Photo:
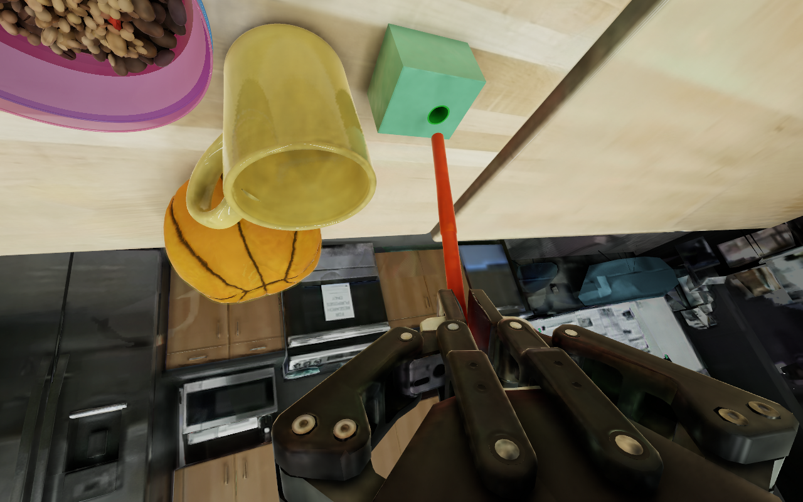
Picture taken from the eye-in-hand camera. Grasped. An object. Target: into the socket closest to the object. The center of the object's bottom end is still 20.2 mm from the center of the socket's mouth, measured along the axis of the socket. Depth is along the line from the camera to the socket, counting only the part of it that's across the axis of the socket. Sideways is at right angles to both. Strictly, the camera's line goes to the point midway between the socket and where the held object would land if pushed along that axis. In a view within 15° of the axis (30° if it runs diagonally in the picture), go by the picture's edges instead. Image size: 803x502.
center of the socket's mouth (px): (438, 115)
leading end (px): (437, 138)
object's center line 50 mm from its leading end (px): (443, 191)
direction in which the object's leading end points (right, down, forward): [-0.03, -0.87, 0.50]
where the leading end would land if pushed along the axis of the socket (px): (429, 117)
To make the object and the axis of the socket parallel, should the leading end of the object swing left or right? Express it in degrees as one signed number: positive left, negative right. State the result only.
+9
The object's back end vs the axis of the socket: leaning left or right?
left
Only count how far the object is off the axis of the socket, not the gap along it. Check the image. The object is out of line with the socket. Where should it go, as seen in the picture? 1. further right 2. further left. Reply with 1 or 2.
1
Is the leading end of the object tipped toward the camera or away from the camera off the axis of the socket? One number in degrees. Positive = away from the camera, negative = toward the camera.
+11
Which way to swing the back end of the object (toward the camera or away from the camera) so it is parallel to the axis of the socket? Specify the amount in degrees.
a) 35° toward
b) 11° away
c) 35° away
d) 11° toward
b
